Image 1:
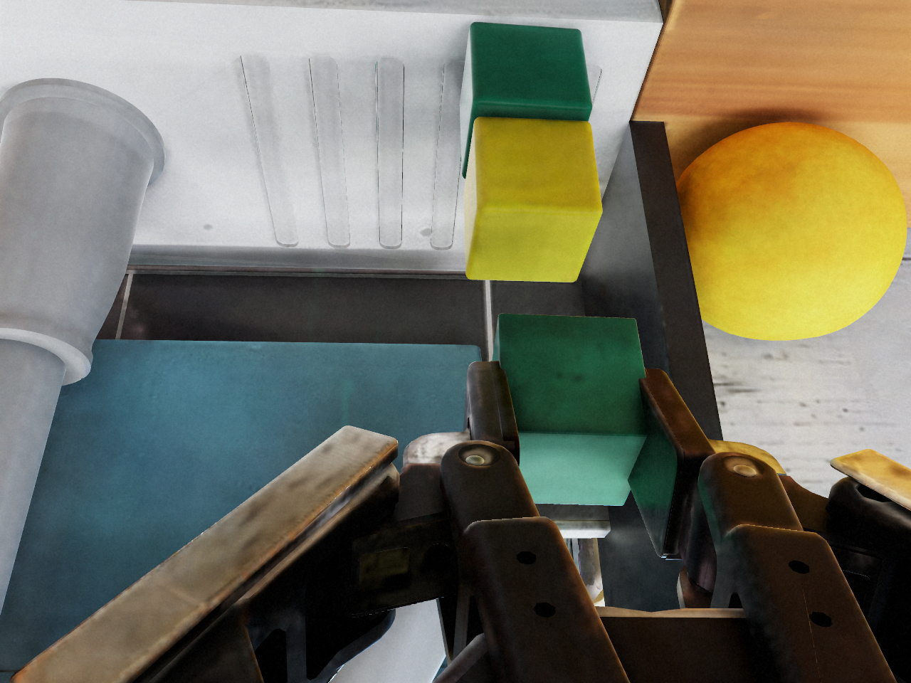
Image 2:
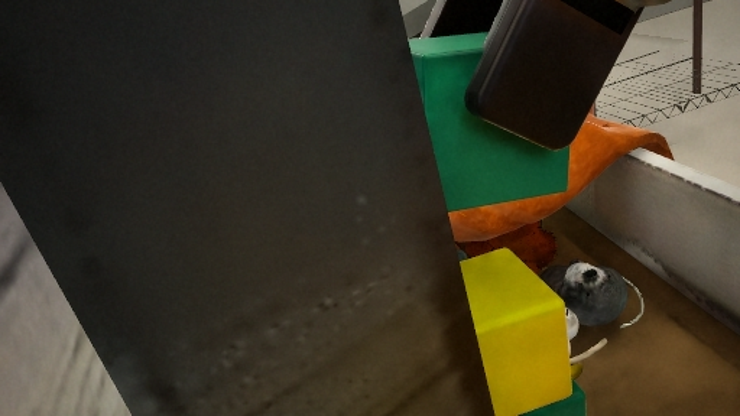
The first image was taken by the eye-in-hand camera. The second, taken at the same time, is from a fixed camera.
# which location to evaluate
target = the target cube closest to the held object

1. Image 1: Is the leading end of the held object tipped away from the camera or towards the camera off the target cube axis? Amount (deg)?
10° away
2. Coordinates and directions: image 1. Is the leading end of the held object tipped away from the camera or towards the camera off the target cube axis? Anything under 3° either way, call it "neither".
away
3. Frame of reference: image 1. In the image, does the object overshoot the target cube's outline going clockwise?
No.
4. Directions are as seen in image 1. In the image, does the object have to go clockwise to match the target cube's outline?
Yes.
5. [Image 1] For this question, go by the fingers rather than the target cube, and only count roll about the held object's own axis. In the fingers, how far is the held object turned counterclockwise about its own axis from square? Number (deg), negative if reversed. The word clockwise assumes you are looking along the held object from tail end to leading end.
0
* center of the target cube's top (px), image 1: (530,250)
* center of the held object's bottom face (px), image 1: (557,356)
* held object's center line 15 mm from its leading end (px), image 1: (562,412)
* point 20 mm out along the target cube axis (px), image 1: (536,321)
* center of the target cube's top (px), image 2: (477,287)
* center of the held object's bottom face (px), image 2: (469,182)
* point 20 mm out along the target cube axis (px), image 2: (465,214)
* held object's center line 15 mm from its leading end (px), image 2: (468,112)
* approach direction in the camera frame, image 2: [0.22, 0.88, 0.42]
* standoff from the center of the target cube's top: 29.5 mm
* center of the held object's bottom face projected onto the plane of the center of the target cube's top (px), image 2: (487,294)
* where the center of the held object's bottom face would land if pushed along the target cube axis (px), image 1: (547,249)
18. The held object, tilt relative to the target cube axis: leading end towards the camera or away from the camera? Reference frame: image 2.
towards
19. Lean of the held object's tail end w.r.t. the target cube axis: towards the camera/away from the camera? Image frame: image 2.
away
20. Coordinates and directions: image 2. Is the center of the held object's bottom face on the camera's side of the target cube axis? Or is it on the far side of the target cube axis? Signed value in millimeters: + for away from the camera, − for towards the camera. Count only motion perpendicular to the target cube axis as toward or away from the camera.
-3.5
